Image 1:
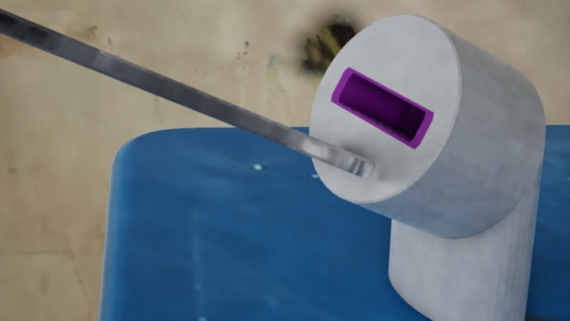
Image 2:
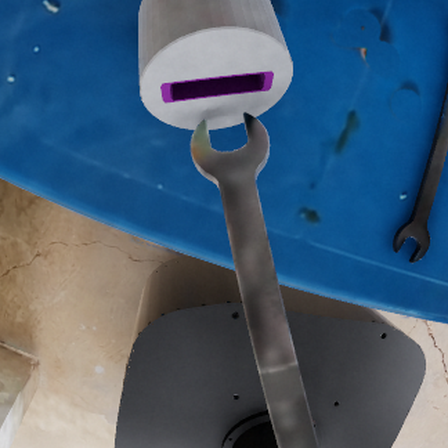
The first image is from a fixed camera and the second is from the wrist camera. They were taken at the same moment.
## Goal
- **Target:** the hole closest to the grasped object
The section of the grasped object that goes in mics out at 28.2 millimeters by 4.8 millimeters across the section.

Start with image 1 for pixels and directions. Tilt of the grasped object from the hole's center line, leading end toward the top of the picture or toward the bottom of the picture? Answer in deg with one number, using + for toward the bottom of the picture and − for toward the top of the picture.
-1

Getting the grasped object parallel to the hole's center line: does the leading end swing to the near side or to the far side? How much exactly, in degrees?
far side, 1 deg

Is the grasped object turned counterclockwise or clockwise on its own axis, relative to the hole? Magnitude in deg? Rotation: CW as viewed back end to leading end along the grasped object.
counterclockwise, 6 deg

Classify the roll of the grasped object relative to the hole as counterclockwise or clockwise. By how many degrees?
counterclockwise, 6 deg

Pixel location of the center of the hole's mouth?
[380, 106]

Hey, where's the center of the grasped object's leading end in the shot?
[353, 163]

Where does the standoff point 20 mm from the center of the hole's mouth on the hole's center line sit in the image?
[329, 82]

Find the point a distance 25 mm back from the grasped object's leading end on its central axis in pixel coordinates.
[286, 136]

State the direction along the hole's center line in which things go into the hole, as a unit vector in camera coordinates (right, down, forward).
[0.69, 0.29, 0.66]

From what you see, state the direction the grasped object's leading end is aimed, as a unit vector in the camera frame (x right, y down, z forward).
[0.71, 0.27, 0.65]

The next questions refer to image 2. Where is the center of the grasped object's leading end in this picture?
[224, 117]

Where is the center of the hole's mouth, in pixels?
[217, 86]

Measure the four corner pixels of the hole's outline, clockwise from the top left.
[169, 84], [265, 73], [263, 89], [171, 101]

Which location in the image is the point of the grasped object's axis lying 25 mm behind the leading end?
[236, 178]

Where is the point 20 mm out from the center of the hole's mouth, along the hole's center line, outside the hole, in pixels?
[227, 136]

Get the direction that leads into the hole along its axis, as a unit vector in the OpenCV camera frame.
[-0.25, -0.86, 0.44]

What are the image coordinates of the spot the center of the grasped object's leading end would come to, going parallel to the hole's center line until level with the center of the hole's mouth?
[224, 114]

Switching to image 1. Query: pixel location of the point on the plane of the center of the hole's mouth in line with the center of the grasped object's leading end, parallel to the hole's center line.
[357, 165]

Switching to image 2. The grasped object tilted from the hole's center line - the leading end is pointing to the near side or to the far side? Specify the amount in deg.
near side, 1 deg

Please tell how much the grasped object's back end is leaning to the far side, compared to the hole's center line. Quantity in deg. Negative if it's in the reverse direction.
1

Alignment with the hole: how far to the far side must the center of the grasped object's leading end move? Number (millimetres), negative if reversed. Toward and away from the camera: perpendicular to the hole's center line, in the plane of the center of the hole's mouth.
-17

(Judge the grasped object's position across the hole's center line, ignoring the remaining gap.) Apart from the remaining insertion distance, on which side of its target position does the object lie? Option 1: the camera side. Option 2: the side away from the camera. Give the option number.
2
